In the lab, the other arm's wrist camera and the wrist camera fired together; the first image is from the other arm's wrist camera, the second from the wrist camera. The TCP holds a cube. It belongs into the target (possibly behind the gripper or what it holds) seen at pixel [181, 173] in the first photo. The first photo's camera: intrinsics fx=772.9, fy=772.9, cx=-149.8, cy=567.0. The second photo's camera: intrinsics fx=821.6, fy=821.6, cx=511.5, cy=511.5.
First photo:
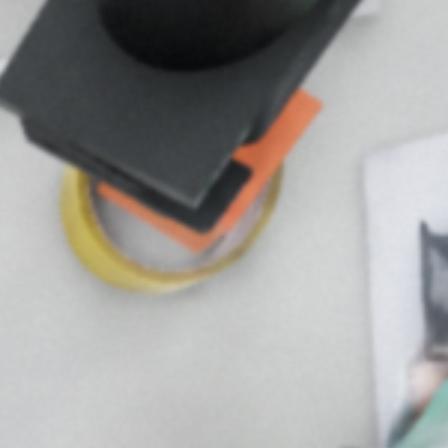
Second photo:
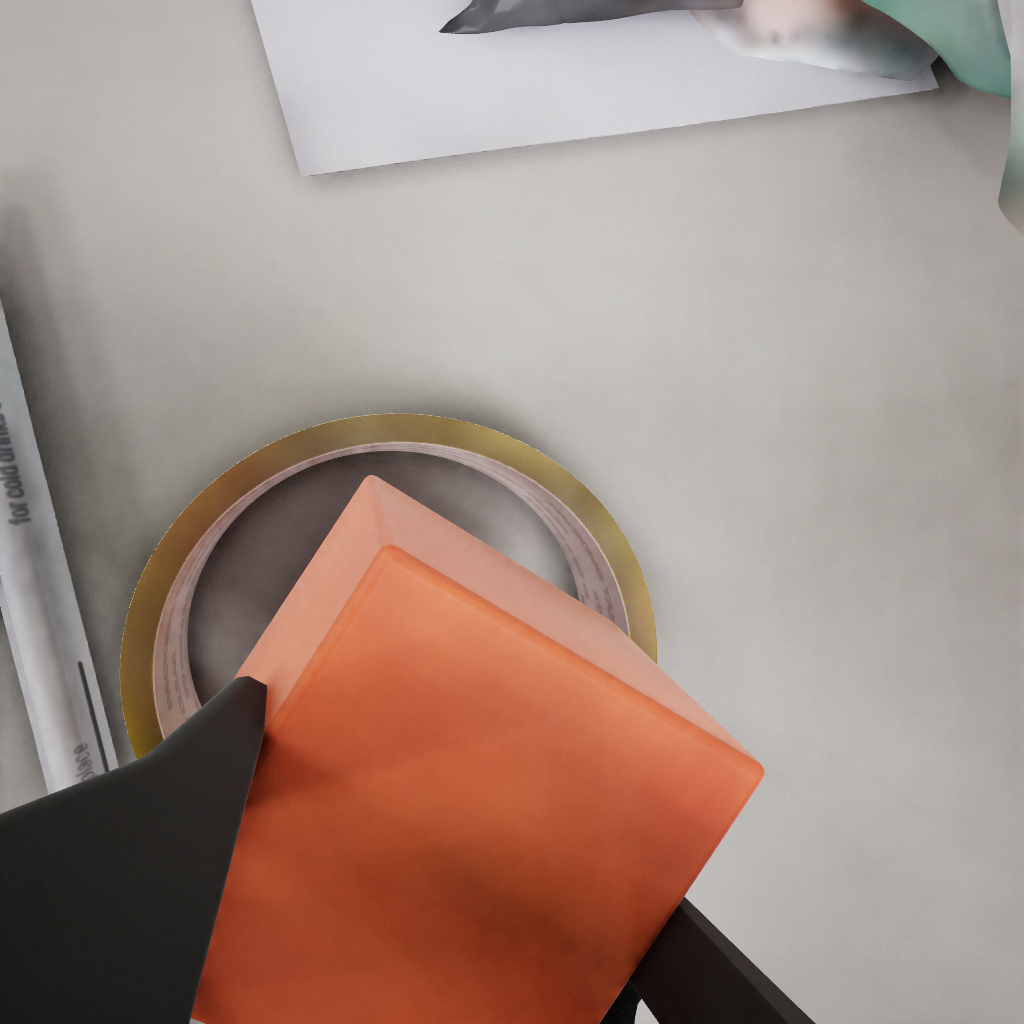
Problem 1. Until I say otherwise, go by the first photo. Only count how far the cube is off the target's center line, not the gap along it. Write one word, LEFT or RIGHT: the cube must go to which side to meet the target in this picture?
RIGHT
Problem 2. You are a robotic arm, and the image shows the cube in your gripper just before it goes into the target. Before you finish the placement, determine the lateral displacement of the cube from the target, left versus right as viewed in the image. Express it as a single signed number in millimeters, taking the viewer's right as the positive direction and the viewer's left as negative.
-1.3 mm
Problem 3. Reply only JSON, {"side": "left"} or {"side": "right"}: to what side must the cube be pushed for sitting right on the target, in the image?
{"side": "right"}
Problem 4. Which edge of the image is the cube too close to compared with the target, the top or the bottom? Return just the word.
bottom
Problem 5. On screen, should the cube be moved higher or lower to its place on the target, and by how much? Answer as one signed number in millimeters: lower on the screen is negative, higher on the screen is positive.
+0.9 mm
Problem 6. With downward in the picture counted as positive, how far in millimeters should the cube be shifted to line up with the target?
-0.9 mm
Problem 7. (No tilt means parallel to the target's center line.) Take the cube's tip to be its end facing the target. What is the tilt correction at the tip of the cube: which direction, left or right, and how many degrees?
Left, 8°
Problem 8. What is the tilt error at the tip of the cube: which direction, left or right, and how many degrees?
Right, 8°
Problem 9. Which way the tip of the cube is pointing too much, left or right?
It points too much to the right.
